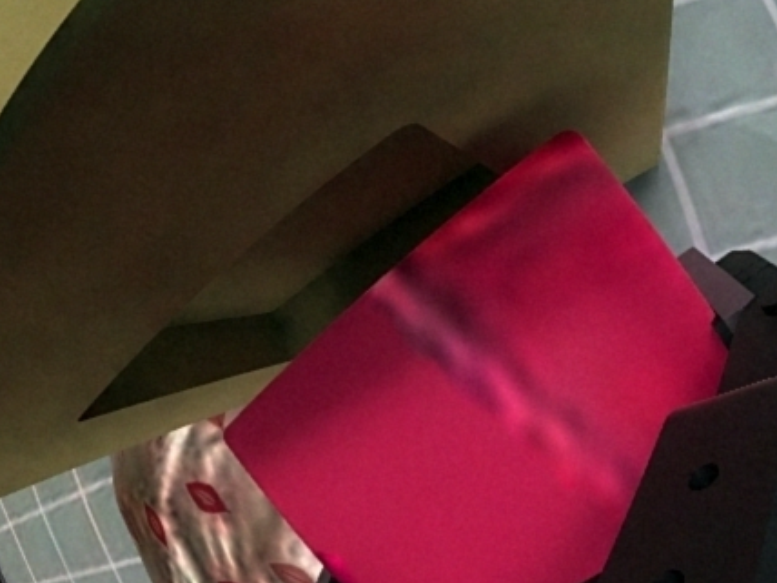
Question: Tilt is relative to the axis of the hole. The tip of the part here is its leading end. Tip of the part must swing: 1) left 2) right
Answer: 2
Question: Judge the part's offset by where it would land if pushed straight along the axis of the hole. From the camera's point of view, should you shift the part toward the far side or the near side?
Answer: The near side
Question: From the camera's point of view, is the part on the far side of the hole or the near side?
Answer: The far side
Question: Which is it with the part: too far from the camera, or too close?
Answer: Too far from the camera, 6.4 mm.
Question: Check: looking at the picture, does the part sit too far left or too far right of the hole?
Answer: Too far right
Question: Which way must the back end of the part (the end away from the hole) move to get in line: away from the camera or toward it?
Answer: Toward it
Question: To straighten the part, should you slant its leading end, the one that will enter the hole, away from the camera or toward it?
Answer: away
